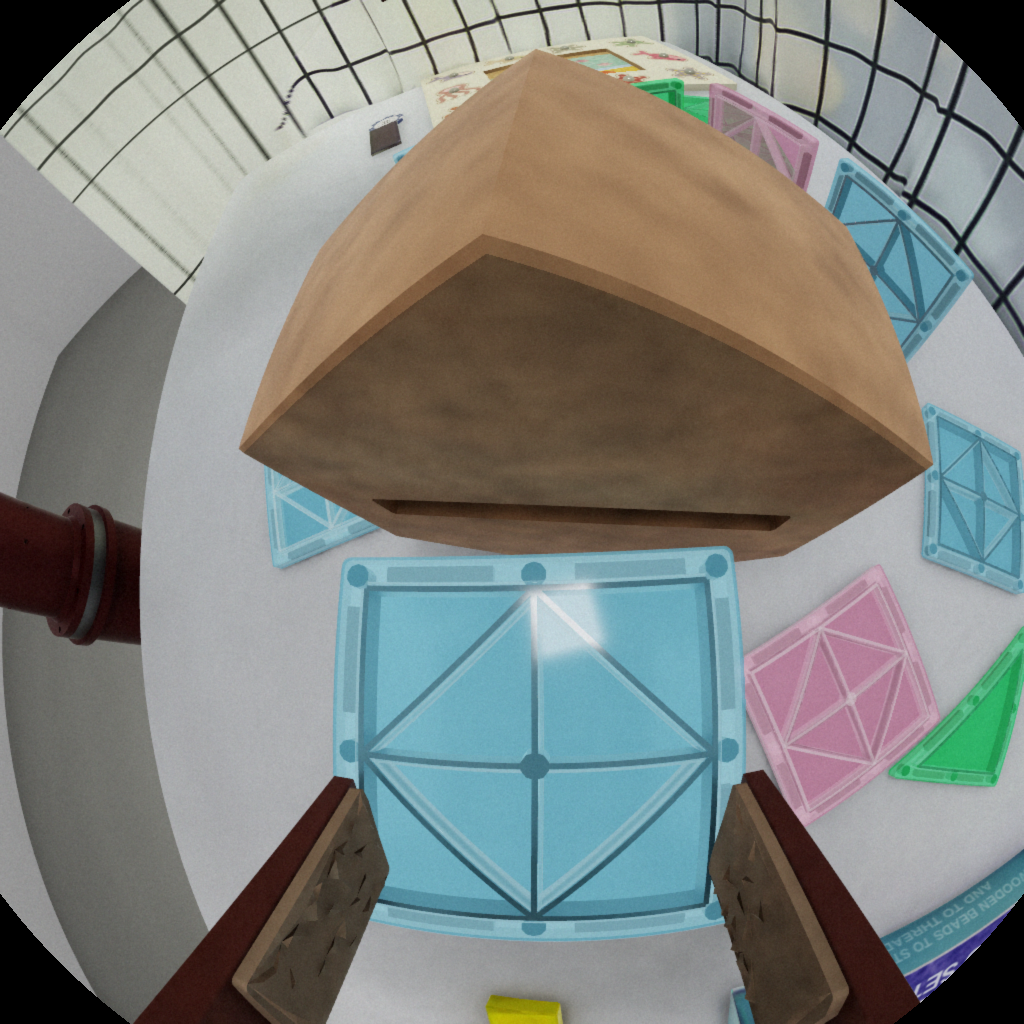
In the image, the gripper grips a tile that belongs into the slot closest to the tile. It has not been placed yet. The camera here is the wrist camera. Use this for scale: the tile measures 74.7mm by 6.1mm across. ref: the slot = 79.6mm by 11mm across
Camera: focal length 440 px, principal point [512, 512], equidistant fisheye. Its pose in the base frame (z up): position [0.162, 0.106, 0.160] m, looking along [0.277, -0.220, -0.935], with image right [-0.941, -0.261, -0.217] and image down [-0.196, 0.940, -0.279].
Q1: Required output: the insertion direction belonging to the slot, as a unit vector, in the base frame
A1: [0.16, -0.99, 0.00]
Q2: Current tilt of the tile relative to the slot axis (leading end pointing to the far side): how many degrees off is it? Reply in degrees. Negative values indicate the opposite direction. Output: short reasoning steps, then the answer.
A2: If it were straight, the tile would be seen about 80° from end-on
It's seen about 76° from end-on
Its back end leans 80 - 76 = 4° to the near side, so its leading end points to the far side
Answer: 4
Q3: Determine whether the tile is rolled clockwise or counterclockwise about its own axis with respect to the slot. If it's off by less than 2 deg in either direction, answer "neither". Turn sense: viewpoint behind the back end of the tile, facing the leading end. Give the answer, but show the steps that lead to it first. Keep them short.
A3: Across its leading end, its midline runs from [350, 560] to [724, 549]
Matched to the slot, that would run from [360, 565] to [730, 542]
So it's rolled about 6° clockwise
Answer: clockwise
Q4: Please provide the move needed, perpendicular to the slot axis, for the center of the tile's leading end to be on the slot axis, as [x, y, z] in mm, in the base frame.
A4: [-6.8, -1.1, 0.9]
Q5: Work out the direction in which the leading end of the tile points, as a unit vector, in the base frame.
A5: [0.28, -0.96, -0.06]
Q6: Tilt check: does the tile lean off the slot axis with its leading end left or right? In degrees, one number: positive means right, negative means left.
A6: -6
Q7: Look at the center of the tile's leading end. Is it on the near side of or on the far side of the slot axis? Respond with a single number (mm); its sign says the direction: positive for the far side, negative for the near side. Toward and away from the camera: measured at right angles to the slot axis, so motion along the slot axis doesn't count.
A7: 1.9
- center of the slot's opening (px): [574, 515]
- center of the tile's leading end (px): [534, 557]
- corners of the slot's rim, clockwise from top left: [369, 498], [793, 516], [772, 531], [394, 513]
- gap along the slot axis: 8.2 mm
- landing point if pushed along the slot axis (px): [538, 514]
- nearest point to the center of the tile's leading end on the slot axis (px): [570, 559]
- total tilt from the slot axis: 8 deg
